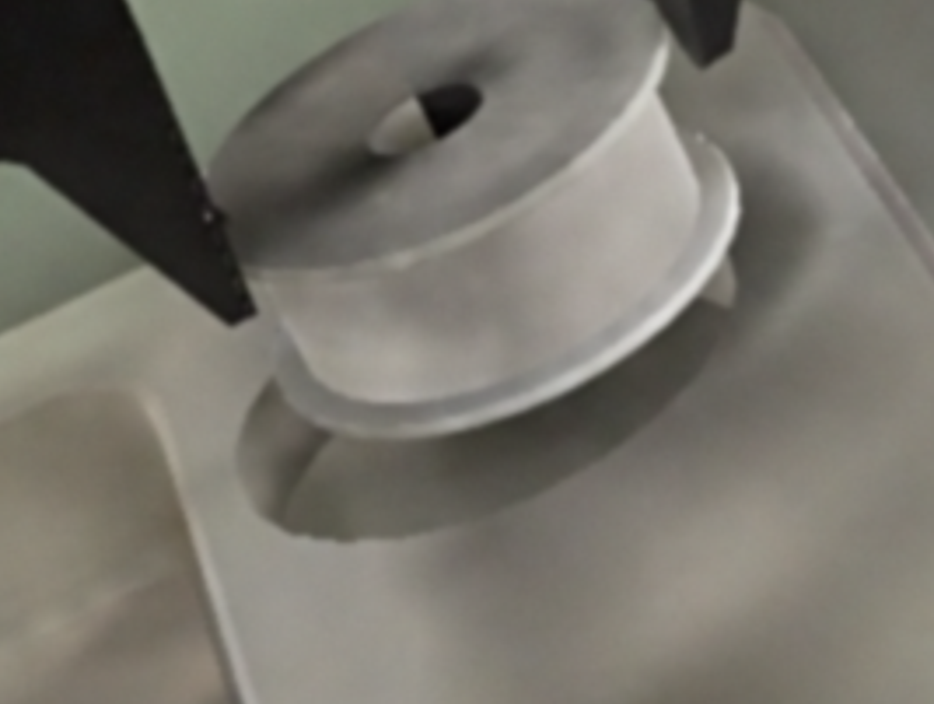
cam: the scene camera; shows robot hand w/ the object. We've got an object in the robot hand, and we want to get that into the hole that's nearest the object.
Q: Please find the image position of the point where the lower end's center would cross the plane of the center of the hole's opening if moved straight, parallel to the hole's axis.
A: x=520, y=312
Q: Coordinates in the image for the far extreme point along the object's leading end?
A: x=457, y=182
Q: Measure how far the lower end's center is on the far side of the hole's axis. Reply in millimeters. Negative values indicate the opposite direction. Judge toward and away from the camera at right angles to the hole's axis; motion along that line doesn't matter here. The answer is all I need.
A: 3.6
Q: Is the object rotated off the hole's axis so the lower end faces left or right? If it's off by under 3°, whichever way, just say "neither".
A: neither
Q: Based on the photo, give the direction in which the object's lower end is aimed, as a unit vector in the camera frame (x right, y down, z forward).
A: [0.40, 0.78, 0.49]
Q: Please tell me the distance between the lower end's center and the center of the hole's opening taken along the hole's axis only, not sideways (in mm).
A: 1.8 mm
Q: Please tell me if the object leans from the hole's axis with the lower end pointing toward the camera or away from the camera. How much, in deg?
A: 0°
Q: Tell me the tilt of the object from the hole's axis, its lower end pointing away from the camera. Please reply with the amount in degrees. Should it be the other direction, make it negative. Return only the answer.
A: 0
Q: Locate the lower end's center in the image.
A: x=507, y=284
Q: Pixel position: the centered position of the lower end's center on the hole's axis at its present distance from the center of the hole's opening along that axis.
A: x=467, y=341
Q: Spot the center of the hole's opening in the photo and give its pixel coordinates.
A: x=480, y=369
